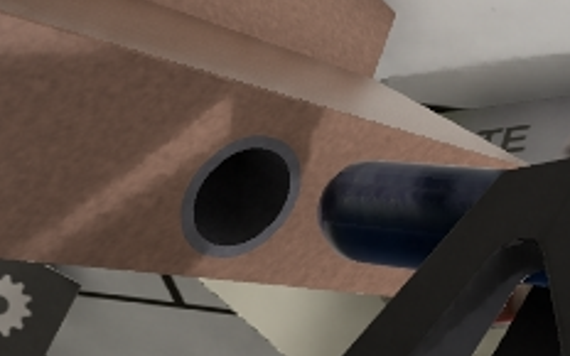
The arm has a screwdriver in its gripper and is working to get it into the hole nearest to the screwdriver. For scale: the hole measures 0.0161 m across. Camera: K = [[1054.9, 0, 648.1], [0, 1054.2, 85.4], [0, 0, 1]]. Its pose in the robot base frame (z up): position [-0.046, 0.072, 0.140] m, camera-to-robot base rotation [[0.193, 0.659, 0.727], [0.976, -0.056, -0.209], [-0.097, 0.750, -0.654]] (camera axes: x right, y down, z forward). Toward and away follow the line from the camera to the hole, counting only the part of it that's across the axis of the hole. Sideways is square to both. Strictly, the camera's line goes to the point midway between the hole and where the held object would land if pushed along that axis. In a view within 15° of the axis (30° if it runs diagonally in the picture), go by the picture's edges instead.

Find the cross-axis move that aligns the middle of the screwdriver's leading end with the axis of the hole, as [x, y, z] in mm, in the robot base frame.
[0.1, -3.5, 5.6]
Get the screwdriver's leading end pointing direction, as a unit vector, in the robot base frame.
[0.18, -0.95, -0.25]
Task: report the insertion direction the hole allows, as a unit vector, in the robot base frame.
[0.00, -0.85, -0.53]
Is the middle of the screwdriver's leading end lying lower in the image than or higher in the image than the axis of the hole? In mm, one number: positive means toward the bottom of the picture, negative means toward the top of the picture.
-6.4
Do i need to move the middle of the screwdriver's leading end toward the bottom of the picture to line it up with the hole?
yes
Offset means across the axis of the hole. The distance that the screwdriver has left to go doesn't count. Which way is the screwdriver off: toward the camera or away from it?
Away from the camera, 1.3 mm.
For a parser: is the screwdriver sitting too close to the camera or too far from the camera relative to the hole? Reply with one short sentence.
It is too far from the camera.
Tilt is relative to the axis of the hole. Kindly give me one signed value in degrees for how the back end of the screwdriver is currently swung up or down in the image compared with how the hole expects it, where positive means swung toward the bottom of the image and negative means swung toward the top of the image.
-19°
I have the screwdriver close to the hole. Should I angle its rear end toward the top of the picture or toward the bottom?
Bottom
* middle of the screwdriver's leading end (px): (340, 208)
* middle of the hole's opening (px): (243, 197)
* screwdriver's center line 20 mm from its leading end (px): (447, 219)
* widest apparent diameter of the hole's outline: 113 px
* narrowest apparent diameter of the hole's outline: 79 px
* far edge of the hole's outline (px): (276, 218)
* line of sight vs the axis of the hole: 43°
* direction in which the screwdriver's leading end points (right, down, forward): [-0.87, -0.01, 0.50]
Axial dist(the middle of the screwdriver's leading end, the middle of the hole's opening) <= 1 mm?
no
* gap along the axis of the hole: 15.6 mm
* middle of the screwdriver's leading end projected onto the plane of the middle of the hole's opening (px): (276, 166)
